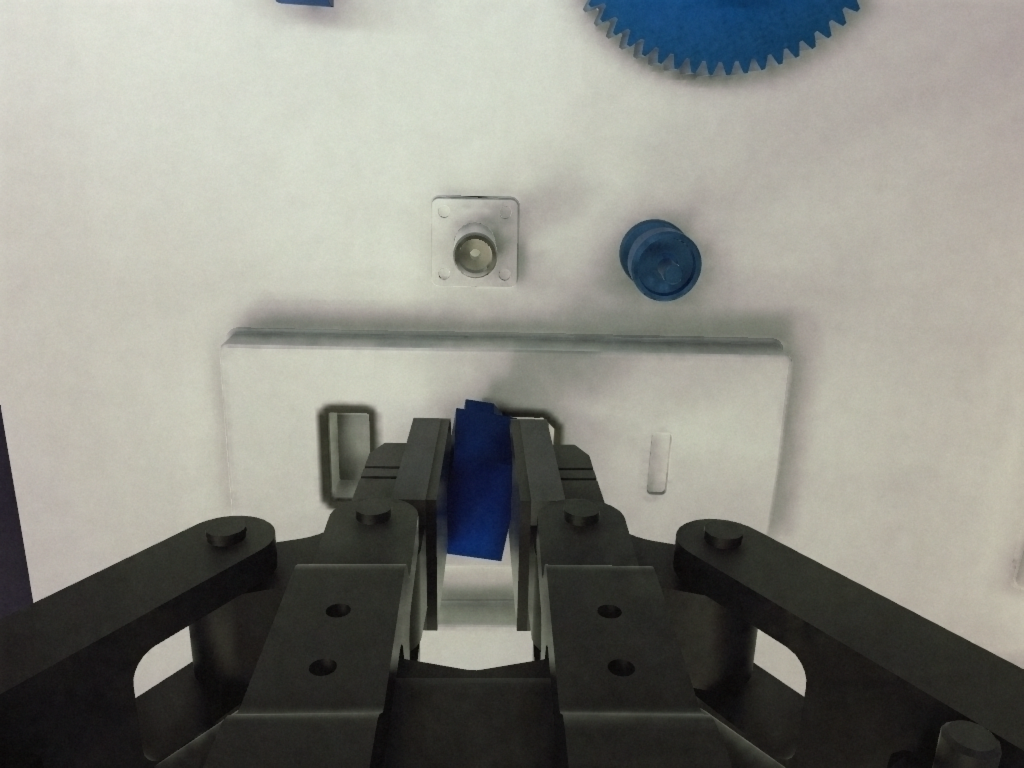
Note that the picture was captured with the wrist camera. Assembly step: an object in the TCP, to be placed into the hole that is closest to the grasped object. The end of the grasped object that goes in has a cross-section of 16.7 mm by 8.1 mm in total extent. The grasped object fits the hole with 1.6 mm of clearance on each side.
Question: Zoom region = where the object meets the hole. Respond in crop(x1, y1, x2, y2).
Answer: crop(350, 290, 620, 560)
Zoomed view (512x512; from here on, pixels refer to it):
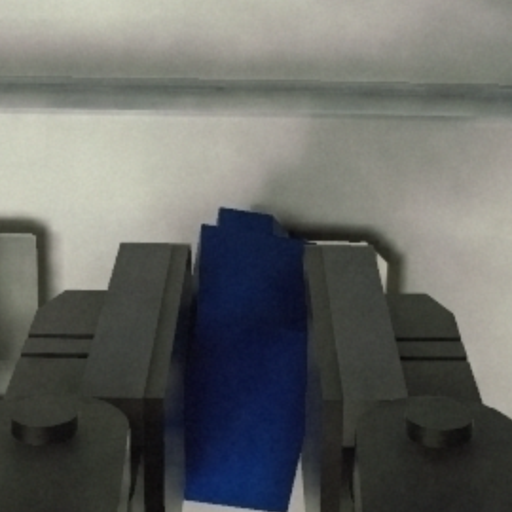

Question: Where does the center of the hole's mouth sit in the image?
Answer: (334,325)

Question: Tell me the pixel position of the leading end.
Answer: (242,278)

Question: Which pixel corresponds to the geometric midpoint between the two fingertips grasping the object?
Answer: (246,365)

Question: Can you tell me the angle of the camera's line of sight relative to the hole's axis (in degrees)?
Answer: 24°

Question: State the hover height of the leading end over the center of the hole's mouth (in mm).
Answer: 3.3 mm

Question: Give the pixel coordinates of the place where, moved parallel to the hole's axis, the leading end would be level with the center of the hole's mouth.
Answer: (242,267)

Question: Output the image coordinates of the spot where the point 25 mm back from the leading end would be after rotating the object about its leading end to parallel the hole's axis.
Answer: (240,379)

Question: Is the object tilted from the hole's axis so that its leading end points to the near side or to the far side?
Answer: near side

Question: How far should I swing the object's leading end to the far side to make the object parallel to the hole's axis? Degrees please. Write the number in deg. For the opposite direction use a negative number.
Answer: 9

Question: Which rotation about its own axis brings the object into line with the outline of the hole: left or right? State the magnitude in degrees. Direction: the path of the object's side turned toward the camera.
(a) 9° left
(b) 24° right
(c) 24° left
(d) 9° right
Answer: a

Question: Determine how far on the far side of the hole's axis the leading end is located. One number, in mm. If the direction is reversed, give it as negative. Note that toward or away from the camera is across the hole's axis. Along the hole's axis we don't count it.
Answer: -7.5

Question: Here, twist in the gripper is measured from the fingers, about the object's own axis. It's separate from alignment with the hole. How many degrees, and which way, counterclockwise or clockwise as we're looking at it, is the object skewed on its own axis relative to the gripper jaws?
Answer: 9 degrees clockwise

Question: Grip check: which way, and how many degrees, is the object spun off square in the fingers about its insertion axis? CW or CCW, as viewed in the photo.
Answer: CW 9°
